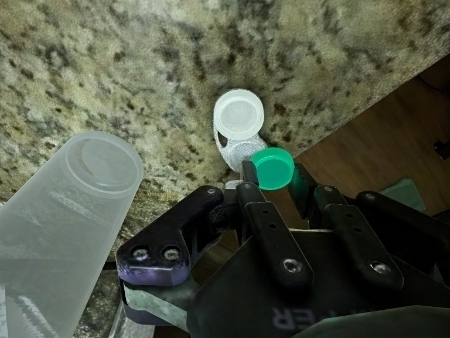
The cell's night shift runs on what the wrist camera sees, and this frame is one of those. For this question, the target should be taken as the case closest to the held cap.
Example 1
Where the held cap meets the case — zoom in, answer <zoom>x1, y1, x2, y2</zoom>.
<zoom>200, 90, 360, 250</zoom>
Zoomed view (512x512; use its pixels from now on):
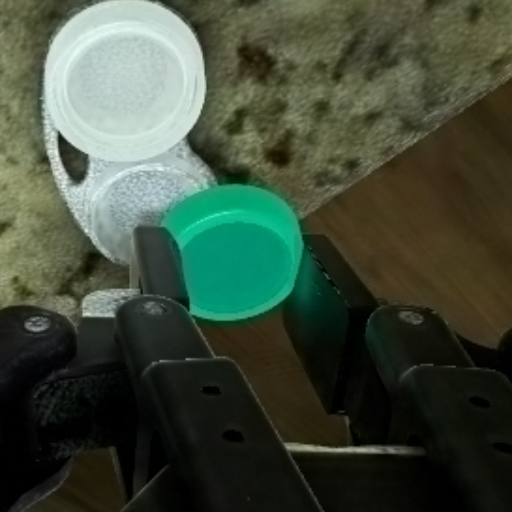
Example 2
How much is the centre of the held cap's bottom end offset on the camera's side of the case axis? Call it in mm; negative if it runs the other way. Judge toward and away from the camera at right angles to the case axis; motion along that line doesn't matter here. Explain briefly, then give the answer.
Leading end at (226, 244), case at (149, 220)
Gap along the axis ≈ 4.6 mm
Pushed straight on, it lands at (223, 231)
Its miss has a component of 23.6 px farther from the camera
Scale that way ≈ 3.65 px/mm
Offset = 23.6 / 3.65 = 6.5 mm
Answer: -6.5
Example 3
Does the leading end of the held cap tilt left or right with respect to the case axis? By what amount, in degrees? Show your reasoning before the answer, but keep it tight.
Leading end at (226, 244)
10 mm back along its center line: (233, 273)
If it were straight, that would be at (233, 274)
The difference has a component of 0.2 px right
At about 4.94 px/mm, that's 0.2 / 4.94 = 0.0 mm
Its tail end leans asin(0.0 / 10) = 0° that way
Answer: 0°
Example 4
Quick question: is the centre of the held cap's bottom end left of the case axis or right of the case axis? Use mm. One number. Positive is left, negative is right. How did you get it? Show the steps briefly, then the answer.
Leading end at (226, 244), case at (149, 220)
Gap along the axis ≈ 4.6 mm
Pushed straight on, it lands at (223, 231)
Its miss has a component of 71.1 px right
Scale that way ≈ 4.61 px/mm
Offset = 71.1 / 4.61 = 15.4 mm
Answer: -15.4
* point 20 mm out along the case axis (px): (155, 279)
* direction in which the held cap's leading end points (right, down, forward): [0.00, -0.62, 0.79]
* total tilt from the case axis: 0°
